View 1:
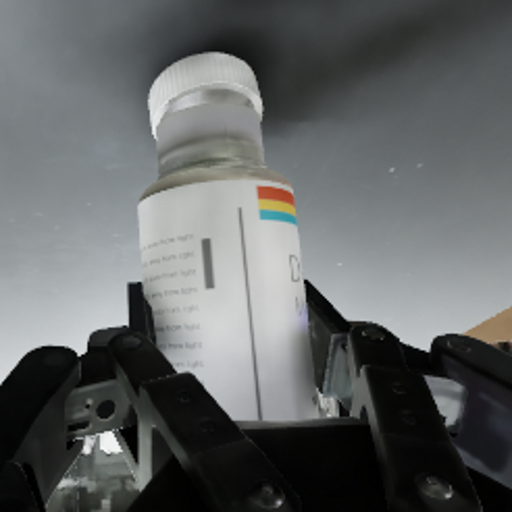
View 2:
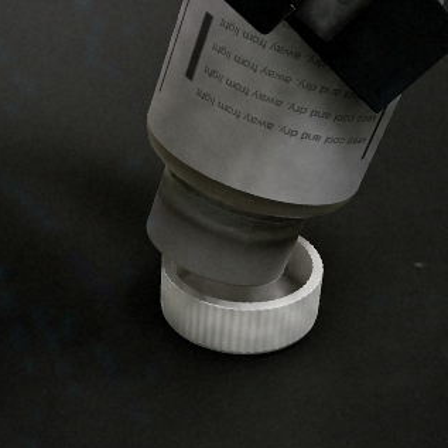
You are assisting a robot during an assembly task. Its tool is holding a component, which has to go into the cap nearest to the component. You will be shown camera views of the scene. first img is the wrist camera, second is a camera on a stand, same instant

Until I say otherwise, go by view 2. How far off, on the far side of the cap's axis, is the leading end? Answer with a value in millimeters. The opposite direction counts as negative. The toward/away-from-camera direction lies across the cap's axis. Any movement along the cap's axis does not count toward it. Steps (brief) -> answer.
View 2: leading end at (215, 243), cap at (241, 260)
View 1: leading end at (207, 126), cap at (207, 123)
Let g be the gap along the axis, d the offset away from view 2's camera, and s the offset to the right in view 2
s ≈ -6.6 mm
In view 2 it looks 3.6 mm out along the axis: 0.83 g + 0.56 d + 0.01 s = 3.6
In view 1 it looks -0.2 mm across the axis (right is positive): 0.83 d - 0.56 s = -0.2
Solving: g = 7.6 mm, d = -4.7 mm
Final answer: -4.7
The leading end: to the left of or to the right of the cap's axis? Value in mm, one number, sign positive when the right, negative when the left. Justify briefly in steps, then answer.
Leading end at (215, 243), cap at (241, 260)
Gap along the axis ≈ 7.6 mm
Pushed straight in, it lands at (214, 269)
Its miss has a component of 27.1 px to the left
Scale that way ≈ 4.09 px/mm
Offset = 27.1 / 4.09 = 6.6 mm
Final answer: -6.6
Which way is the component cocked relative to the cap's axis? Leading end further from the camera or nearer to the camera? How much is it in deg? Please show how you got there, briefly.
If it were straight, the component would be seen about 57° from end-on
It's seen about 62° from end-on
Its rear end leans 62 - 57 = 5° further from the camera, so its leading end points nearer to the camera
Final answer: nearer, 5°
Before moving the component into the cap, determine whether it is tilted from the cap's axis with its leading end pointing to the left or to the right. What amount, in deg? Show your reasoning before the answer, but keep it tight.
Leading end at (215, 243)
50 mm back along its center line: (289, 51)
If it were straight, that would be at (227, 47)
The difference has a component of 63.3 px to the right
At about 4.73 px/mm, that's 63.3 / 4.73 = 13.4 mm
Its rear end leans asin(13.4 / 50) = 16° that way, so its leading end points to the left
Final answer: left, 16°
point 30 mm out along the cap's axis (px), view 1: (220, 194)
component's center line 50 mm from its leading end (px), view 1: (220, 272)
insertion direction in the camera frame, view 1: [-0.08, -0.90, 0.43]
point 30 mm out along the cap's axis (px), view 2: (250, 153)
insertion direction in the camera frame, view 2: [0.03, 0.82, 0.57]
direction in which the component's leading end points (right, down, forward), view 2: [-0.25, 0.81, 0.53]
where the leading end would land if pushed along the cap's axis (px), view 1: (203, 108)
